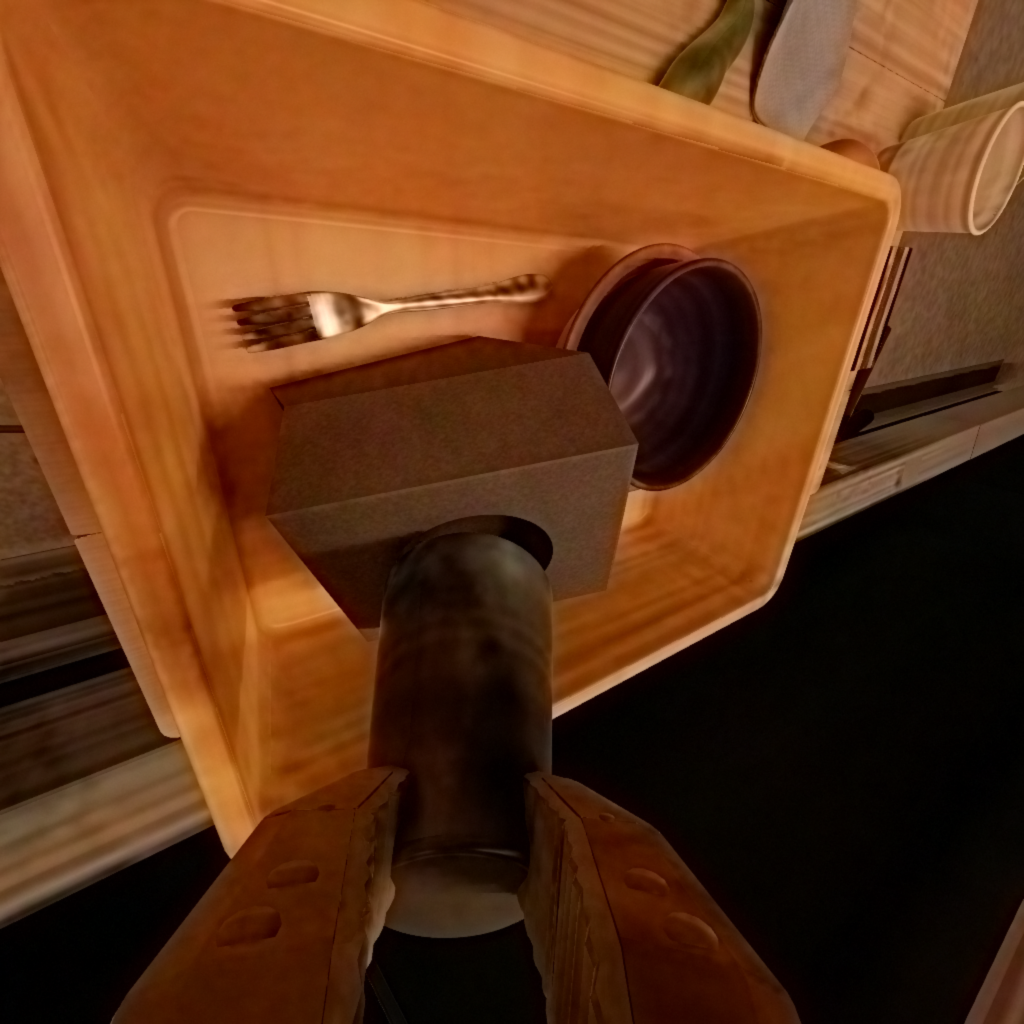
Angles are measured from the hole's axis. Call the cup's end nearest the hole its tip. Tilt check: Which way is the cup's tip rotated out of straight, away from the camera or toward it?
The tip is rotated 23° away from the camera.
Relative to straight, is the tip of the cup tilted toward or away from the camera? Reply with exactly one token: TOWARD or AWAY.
AWAY
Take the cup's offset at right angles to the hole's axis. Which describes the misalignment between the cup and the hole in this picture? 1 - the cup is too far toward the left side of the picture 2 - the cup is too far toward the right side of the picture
1
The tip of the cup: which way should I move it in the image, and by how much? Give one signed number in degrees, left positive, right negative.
7°
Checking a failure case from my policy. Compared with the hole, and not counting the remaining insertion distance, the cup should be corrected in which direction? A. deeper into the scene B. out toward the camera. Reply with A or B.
A
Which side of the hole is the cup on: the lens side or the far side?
the lens side
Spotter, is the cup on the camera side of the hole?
Yes
